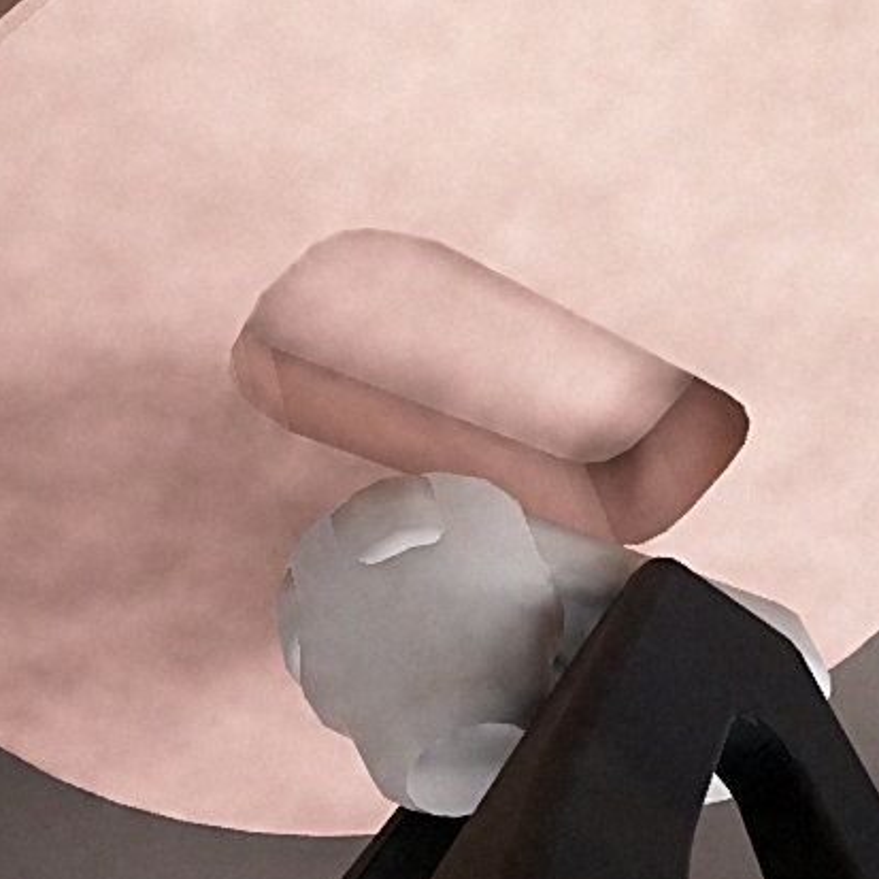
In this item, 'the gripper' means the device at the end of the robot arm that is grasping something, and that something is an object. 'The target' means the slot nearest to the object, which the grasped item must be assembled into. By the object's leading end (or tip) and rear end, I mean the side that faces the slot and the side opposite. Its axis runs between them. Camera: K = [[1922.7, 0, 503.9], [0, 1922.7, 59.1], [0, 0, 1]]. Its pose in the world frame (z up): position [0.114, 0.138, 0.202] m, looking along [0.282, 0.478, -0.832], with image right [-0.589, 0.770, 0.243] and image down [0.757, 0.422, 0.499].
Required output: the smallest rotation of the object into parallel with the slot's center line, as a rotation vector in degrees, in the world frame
[2, 0, 0]

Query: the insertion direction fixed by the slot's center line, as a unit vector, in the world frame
[0.00, 0.00, -1.00]

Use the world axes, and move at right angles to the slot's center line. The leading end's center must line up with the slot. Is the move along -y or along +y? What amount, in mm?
1.3 mm -y

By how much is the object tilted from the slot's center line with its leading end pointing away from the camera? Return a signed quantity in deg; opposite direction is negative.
-2

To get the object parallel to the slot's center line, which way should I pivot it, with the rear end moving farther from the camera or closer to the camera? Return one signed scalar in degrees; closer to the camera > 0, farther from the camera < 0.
2

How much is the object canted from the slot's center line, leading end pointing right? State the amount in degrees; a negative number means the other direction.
-1

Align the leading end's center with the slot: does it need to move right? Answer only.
yes

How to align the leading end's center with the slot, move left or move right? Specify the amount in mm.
2.2 mm right

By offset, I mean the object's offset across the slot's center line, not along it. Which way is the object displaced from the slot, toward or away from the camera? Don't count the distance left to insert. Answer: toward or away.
away

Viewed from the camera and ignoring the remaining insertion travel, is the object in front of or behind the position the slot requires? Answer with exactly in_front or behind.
behind

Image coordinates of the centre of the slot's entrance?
[500, 398]

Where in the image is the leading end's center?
[547, 606]

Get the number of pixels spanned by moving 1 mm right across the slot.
11.8

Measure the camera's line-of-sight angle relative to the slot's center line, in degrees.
43

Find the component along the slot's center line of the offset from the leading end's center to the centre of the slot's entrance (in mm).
20.0

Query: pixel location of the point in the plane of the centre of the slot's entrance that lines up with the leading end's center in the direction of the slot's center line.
[486, 435]

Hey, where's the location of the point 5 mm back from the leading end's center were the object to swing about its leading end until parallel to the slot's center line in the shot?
[564, 656]
